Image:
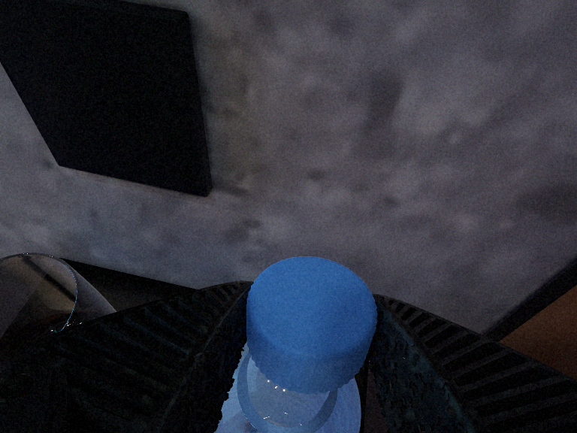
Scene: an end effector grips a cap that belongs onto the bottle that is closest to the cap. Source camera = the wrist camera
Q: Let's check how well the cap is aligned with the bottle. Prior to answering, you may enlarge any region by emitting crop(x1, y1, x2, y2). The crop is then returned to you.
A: crop(220, 173, 480, 433)
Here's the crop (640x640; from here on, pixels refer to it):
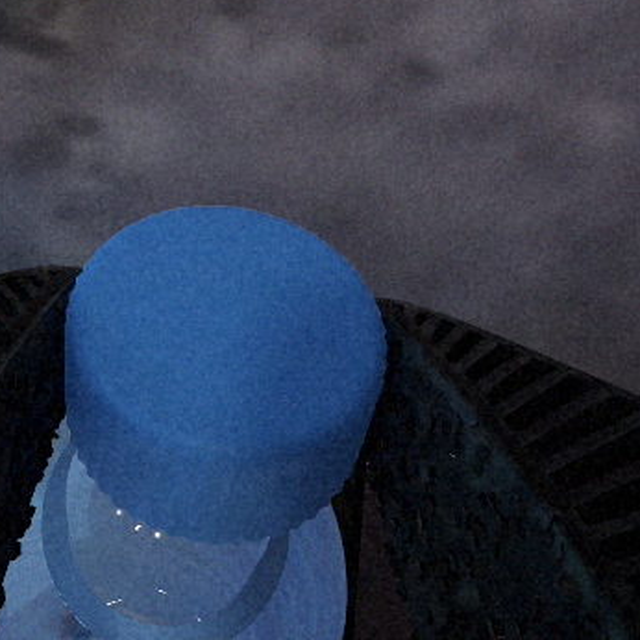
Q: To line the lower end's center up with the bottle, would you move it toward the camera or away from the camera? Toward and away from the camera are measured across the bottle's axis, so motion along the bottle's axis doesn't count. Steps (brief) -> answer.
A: Lower end at (213, 399), bottle at (171, 491)
Gap along the axis ≈ 22.6 mm
Pushed straight on, it lands at (195, 469)
Its miss has a component of 27.4 px away from the camera
Scale that way ≈ 8.49 px/mm
Offset = 27.4 / 8.49 = 3.2 mm
Answer: toward
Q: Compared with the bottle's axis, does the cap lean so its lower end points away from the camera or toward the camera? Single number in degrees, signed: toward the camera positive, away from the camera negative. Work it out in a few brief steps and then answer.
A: Lower end at (213, 399)
10 mm back along its center line: (223, 337)
If it were straight, that would be at (223, 359)
The difference has a component of 23.2 px away from the camera
At about 9.83 px/mm, that's 23.2 / 9.83 = 2.4 mm
Its back end leans asin(2.4 / 10) = 14° that way, so its lower end points toward the camera
Answer: 14
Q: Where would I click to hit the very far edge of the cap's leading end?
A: (239, 291)
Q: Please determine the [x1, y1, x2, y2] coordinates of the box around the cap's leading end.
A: [65, 287, 360, 545]
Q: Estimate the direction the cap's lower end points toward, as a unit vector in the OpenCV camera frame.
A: [-0.07, 0.79, 0.61]
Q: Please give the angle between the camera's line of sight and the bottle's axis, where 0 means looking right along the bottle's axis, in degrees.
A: 16
